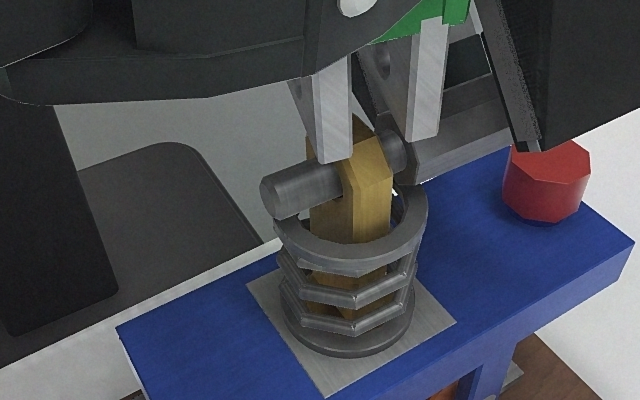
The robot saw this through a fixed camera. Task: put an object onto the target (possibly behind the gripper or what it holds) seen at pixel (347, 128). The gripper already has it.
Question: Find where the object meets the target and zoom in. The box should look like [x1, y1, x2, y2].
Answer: [260, 0, 530, 270]
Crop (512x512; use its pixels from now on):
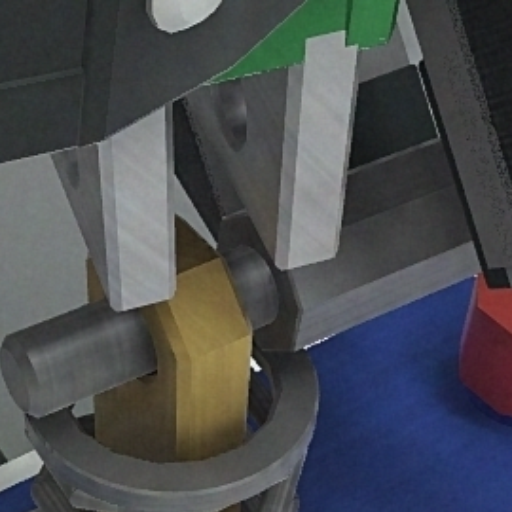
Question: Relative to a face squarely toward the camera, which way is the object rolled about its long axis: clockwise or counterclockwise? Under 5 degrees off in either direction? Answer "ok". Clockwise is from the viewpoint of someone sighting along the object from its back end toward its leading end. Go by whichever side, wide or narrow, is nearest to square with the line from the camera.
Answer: counterclockwise
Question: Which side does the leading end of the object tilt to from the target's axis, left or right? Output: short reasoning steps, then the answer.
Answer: Leading end at (178, 187)
10 mm back along its center line: (177, 96)
If it were straight, that would be at (181, 87)
The difference has a component of 3.9 px left
At about 12.26 px/mm, that's 3.9 / 12.26 = 0.3 mm
Its back end leans asin(0.3 / 10) = 2° that way, so its leading end points right
Answer: right
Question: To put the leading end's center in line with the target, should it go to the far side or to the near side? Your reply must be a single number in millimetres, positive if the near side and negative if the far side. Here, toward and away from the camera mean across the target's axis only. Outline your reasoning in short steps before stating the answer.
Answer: Leading end at (178, 187), target at (166, 244)
Gap along the axis ≈ 4.9 mm
Pushed straight on, it lands at (177, 232)
Its miss has a component of 12.3 px to the far side
Scale that way ≈ 6.96 px/mm
Offset = 12.3 / 6.96 = 1.8 mm
Answer: 1.8
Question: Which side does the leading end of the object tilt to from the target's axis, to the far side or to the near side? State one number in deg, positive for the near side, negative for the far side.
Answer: -6
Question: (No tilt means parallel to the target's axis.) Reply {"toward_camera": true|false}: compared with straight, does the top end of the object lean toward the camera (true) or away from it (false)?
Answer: {"toward_camera": true}
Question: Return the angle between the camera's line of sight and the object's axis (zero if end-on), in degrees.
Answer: 48
